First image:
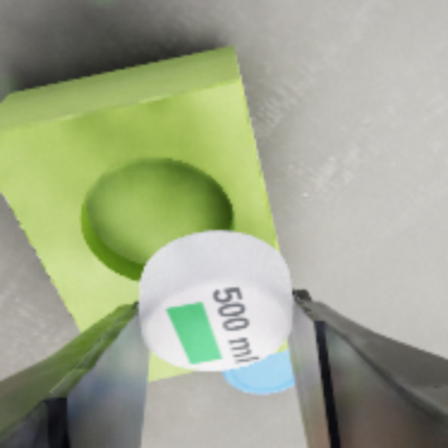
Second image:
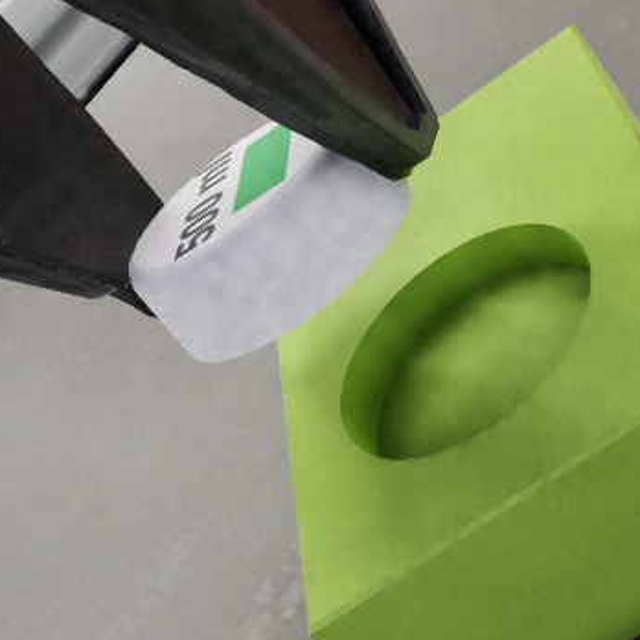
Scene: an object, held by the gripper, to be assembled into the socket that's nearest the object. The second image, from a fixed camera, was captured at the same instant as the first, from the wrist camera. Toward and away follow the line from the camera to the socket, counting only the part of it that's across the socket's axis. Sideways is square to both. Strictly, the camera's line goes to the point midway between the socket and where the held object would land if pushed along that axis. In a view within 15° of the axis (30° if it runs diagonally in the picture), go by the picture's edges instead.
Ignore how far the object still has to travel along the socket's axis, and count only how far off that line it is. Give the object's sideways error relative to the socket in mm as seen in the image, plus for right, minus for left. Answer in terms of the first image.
+13.3 mm

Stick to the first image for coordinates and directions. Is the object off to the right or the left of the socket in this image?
The right

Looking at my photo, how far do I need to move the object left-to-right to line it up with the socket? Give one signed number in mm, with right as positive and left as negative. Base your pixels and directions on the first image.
-13.3 mm

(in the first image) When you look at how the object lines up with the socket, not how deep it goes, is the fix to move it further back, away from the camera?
No

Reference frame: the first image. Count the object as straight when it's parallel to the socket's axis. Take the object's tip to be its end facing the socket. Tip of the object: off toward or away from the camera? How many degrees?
Toward, 8°

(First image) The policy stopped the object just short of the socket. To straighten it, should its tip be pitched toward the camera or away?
Its tip should be pitched away from the camera.

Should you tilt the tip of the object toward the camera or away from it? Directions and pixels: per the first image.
away
